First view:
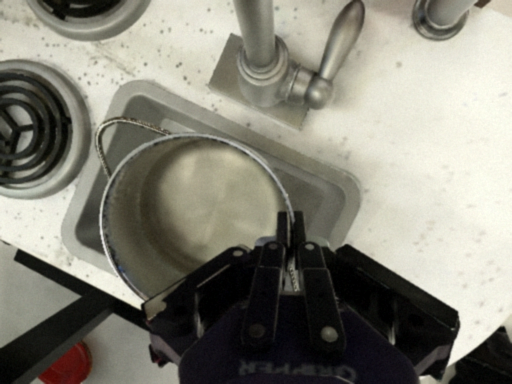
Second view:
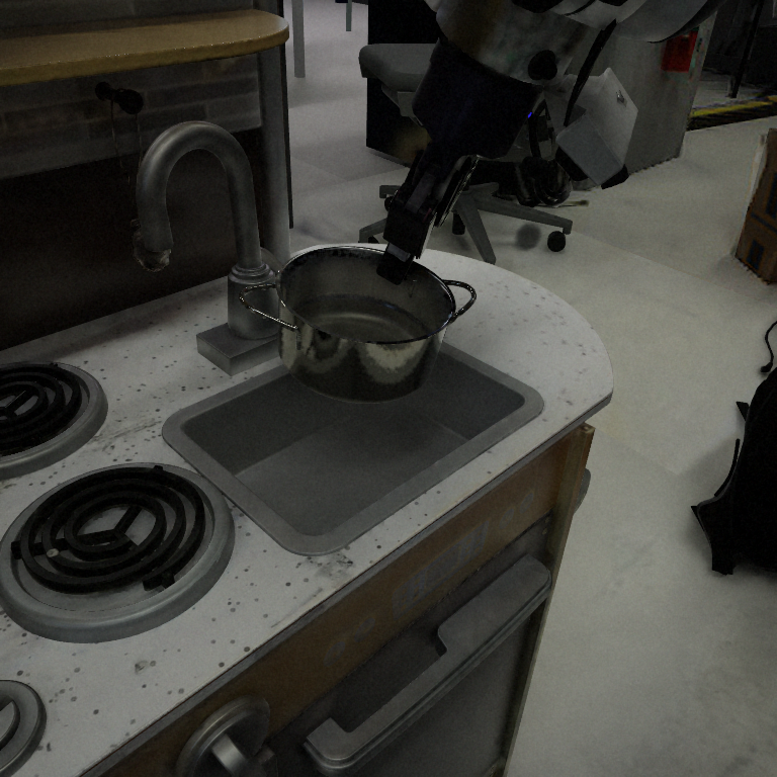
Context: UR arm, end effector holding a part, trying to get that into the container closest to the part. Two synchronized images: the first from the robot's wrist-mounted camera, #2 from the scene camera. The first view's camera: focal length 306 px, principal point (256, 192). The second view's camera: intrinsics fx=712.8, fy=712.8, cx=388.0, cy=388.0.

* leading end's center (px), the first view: (216, 208)
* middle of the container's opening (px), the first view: (205, 216)
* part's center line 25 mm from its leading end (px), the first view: (209, 217)
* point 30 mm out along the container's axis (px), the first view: (196, 221)
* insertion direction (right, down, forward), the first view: [0.08, -0.07, 0.99]
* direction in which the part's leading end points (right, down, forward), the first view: [0.10, -0.22, 0.97]
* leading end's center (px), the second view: (355, 359)
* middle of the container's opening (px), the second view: (360, 411)
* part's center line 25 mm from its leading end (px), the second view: (359, 332)
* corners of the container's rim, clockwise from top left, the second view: (174, 424), (393, 324), (533, 398), (311, 542)
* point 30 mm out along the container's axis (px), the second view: (361, 378)
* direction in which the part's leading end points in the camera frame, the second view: [-0.16, 0.77, 0.62]
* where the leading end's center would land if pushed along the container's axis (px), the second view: (355, 395)
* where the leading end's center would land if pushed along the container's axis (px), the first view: (224, 203)

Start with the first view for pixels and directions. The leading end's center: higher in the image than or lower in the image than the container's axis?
higher

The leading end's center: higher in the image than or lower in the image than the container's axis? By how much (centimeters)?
1.2 cm higher

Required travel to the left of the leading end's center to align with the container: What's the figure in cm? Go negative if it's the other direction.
1.8

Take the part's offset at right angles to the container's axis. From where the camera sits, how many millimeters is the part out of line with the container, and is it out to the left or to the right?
18 mm, to the right

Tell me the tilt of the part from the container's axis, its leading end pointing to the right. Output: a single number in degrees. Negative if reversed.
1

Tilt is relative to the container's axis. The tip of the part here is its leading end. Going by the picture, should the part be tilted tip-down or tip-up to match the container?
tip-down

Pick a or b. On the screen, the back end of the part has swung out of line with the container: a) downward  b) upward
a

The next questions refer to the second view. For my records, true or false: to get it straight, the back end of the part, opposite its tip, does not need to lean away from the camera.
False

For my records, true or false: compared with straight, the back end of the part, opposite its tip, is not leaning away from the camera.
True

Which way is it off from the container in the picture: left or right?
Left

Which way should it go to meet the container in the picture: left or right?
Right

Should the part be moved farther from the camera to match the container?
No
